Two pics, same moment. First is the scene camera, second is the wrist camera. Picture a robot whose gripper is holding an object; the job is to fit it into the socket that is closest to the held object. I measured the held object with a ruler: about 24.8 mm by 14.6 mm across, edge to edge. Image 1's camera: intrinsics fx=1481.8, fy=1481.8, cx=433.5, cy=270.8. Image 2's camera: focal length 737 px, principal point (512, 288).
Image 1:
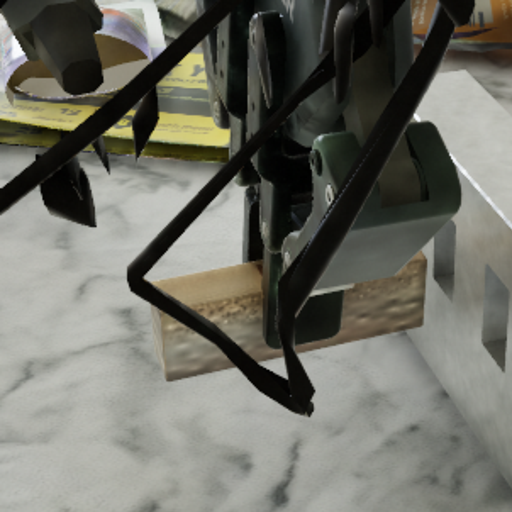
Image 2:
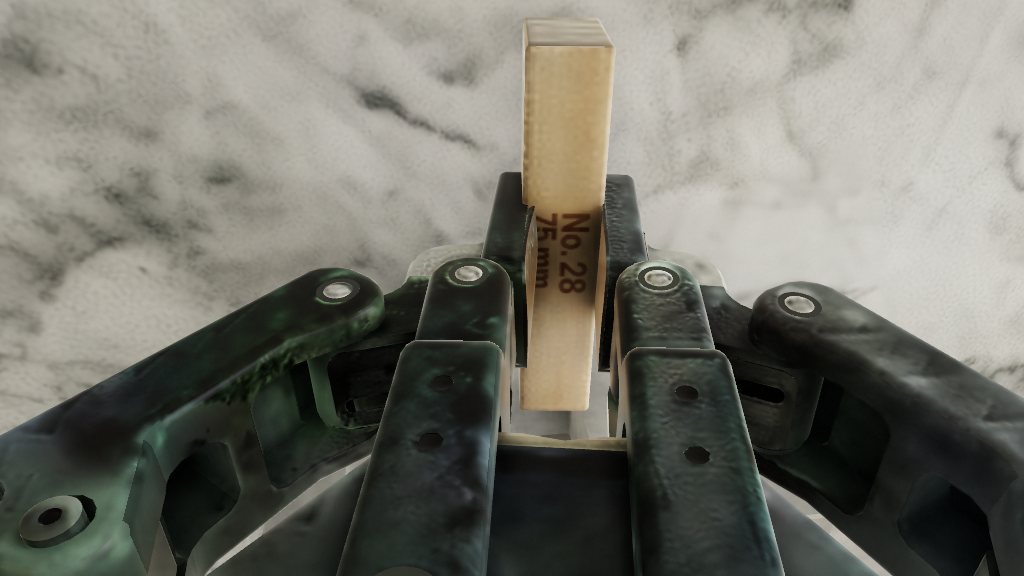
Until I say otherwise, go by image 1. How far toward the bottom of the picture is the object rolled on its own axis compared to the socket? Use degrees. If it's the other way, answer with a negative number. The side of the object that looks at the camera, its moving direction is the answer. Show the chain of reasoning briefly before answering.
Across its leading end, its midline runs from (415, 311) to (419, 244)
Matched to the socket, that would run from (417, 315) to (417, 241)
So it's rolled about 8° toward the bottom of the picture
=> 8
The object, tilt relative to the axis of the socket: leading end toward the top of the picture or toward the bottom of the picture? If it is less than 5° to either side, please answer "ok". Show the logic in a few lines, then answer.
Leading end at (417, 278)
50 mm back along its center line: (246, 314)
If it were straight, that would be at (246, 309)
The difference has a component of 4.4 px toward the bottom of the picture
At about 3.66 px/mm, that's 4.4 / 3.66 = 1.2 mm
Its tail end leans asin(1.2 / 50) = 1° that way, so its leading end points toward the top of the picture
=> ok
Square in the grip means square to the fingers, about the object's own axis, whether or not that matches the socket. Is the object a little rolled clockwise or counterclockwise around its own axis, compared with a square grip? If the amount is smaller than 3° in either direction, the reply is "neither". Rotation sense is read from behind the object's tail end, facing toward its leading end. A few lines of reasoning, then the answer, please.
Across its leading end, its midline runs from (415, 311) to (419, 244)
Square in the fingers, that would run from (414, 309) to (420, 245)
So it's rolled about 4° counterclockwise
=> counterclockwise
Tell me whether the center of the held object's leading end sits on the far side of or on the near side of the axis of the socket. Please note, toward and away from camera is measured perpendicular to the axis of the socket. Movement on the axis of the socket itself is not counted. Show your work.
Image 1: leading end at (417, 278), socket at (444, 252)
Image 2: leading end at (550, 376), socket at (550, 426)
Let g be the gap along the axis, d the offset away from image 1's camera, and s the offset downward in image 1
s ≈ 6.1 mm
In image 1 it looks 8.9 mm out along the axis: 0.94 g + 0.34 d = 8.9
In image 2 it looks -0.5 mm across the axis (right is positive): 0.7 d - 0.72 s = -0.5
Solving: g = 7.5 mm, d = 5.6 mm
=> far side
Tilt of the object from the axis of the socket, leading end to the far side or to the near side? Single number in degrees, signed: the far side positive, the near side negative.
-1
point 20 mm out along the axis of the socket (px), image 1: (377, 263)
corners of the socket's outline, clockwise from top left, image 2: (507, 391), (572, 386), (598, 466), (524, 472)
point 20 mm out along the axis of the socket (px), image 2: (554, 353)
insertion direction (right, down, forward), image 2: [-0.02, 0.85, 0.53]
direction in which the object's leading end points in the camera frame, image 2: [-0.01, 0.86, 0.50]
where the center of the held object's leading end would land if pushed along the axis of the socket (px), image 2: (549, 402)
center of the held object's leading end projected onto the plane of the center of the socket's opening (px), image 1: (441, 274)
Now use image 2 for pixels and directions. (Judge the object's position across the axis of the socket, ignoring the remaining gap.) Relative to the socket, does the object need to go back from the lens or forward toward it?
Forward toward the lens, 8.2 mm.
